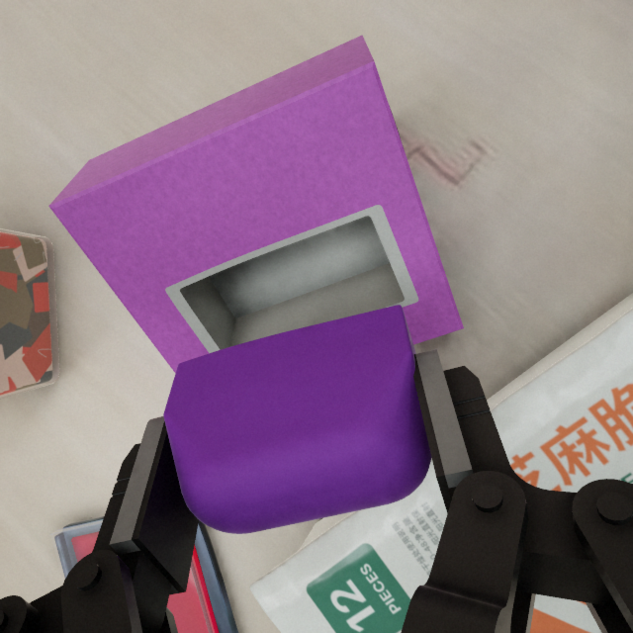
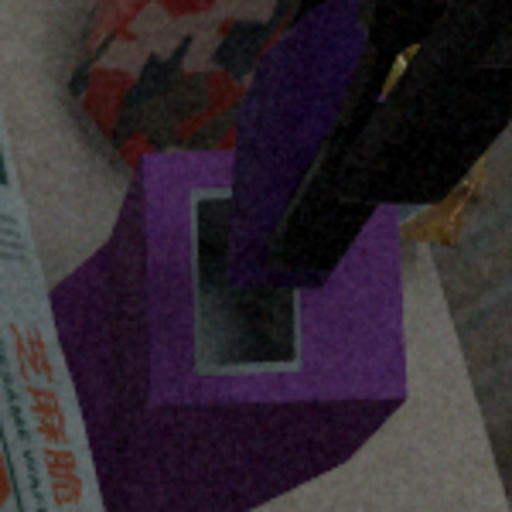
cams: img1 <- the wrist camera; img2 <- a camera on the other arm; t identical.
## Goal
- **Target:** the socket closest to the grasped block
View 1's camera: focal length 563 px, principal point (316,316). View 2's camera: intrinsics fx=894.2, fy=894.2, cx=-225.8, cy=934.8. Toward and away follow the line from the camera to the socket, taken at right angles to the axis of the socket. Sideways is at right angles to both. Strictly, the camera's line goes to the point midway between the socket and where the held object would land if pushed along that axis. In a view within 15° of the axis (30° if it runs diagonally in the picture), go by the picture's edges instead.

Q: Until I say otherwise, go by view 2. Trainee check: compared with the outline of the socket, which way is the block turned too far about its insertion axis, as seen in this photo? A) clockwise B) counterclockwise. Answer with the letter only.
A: A
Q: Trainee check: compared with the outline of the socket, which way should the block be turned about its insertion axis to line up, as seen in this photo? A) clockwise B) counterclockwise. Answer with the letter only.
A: B
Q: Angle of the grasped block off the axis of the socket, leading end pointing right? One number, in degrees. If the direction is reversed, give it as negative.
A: 2
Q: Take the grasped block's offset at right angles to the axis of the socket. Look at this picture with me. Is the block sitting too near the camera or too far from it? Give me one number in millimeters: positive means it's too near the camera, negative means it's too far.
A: +4 mm
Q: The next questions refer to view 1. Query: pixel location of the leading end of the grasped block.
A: (303,371)
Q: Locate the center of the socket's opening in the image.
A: (292,294)
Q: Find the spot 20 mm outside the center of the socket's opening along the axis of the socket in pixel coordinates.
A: (291,331)
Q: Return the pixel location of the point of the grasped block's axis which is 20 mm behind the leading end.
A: (303,426)
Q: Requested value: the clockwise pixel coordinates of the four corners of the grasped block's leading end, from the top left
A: (175,358), (401,299), (425,384), (221,431)
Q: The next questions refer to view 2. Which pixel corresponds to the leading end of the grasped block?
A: (278,202)
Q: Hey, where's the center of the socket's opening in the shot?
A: (245,279)
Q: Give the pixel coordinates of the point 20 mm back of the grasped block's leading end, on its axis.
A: (309,143)
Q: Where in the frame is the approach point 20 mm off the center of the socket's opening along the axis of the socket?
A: (273,232)
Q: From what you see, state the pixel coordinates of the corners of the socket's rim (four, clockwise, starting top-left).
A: (196,198), (289,195), (296,361), (201,364)
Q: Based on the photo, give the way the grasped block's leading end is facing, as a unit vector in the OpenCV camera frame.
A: [0.08, 0.09, 0.99]
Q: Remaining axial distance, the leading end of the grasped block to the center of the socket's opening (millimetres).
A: 34 mm
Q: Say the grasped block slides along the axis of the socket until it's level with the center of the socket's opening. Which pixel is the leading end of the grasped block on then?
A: (232,284)
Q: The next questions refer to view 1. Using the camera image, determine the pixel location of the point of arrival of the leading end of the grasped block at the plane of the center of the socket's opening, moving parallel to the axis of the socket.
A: (303,303)
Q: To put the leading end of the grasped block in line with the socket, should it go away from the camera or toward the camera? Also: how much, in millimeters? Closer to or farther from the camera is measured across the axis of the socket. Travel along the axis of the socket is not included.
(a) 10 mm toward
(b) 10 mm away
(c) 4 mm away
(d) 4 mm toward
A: d
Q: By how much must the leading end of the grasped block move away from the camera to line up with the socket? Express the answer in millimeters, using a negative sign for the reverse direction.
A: -4
